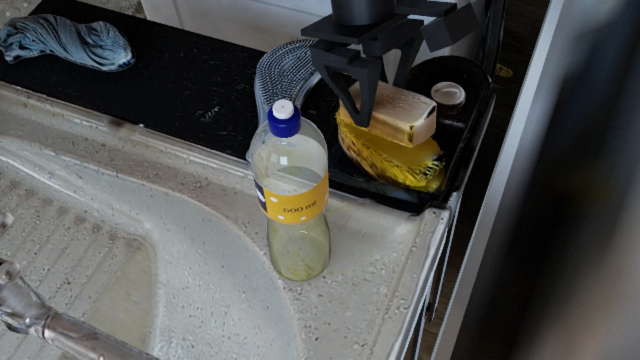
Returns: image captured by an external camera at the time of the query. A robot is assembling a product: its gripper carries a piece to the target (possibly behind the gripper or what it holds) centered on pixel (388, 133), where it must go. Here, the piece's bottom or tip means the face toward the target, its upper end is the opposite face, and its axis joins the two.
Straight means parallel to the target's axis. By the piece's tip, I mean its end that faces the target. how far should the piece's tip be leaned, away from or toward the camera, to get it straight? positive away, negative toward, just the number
+18°
